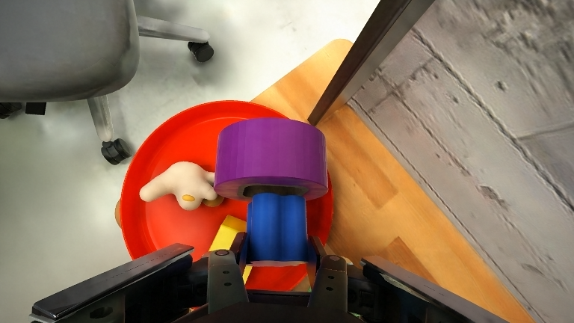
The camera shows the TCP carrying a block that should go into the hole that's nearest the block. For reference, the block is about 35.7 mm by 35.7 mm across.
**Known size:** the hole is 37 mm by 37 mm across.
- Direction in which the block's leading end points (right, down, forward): [-0.02, -0.90, 0.44]
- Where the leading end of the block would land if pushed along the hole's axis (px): [275, 194]
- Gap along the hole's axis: 5.1 mm
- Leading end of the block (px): [275, 202]

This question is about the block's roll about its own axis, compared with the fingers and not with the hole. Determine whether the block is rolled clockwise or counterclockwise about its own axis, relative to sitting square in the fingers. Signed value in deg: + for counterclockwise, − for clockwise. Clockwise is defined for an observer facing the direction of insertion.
-15

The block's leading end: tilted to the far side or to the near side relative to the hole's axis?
Far side
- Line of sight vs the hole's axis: 77°
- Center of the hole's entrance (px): [271, 192]
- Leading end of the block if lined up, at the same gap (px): [271, 200]

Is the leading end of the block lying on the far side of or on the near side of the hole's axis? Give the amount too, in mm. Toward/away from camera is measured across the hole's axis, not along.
Hard to tell from this view: somewhere between 3.0 mm to the near side and 10.0 mm to the far side. I'd look again from closer, or from another side.

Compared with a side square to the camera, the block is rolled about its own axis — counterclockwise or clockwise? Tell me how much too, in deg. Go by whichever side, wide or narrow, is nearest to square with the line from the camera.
16° clockwise
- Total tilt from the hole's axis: 7°
